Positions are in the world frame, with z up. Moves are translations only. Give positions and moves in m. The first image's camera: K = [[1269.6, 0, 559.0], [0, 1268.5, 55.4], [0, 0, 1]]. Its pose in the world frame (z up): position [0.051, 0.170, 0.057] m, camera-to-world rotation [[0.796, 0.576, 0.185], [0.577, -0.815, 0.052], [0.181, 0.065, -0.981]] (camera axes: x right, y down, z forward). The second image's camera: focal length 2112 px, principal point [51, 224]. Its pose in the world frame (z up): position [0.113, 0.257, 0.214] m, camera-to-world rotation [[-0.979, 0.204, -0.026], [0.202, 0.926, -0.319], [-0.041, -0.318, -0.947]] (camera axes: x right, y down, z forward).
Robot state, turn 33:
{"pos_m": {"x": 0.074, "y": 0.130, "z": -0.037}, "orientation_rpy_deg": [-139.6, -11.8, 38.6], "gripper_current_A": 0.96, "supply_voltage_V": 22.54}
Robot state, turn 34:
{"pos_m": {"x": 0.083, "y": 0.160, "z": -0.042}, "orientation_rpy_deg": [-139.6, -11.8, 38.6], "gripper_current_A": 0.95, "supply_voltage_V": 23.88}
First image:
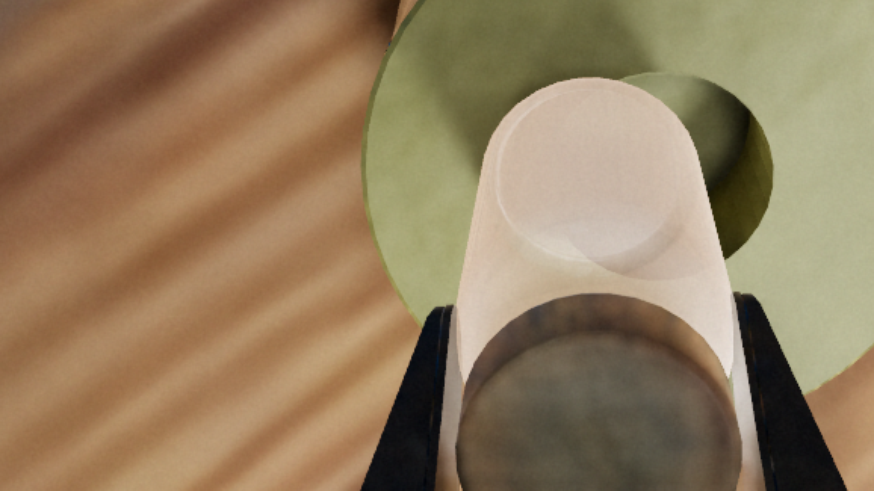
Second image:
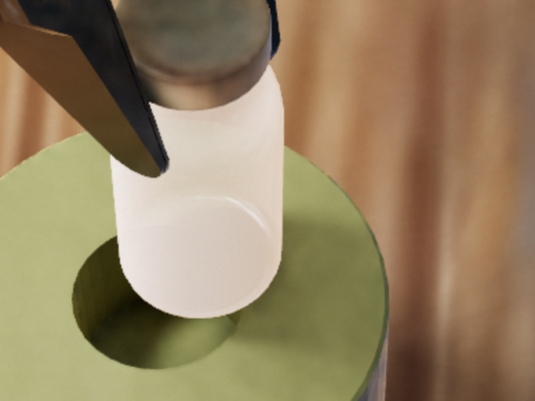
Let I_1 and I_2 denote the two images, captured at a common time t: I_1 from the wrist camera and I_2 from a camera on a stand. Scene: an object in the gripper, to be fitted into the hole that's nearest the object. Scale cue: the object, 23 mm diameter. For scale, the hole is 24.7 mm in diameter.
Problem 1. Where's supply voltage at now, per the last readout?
23.88 V
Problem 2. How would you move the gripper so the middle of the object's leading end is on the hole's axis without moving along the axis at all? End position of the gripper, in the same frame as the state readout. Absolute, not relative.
{"x": 0.090, "y": 0.163, "z": -0.041}
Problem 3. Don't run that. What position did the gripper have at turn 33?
{"x": 0.074, "y": 0.130, "z": -0.037}
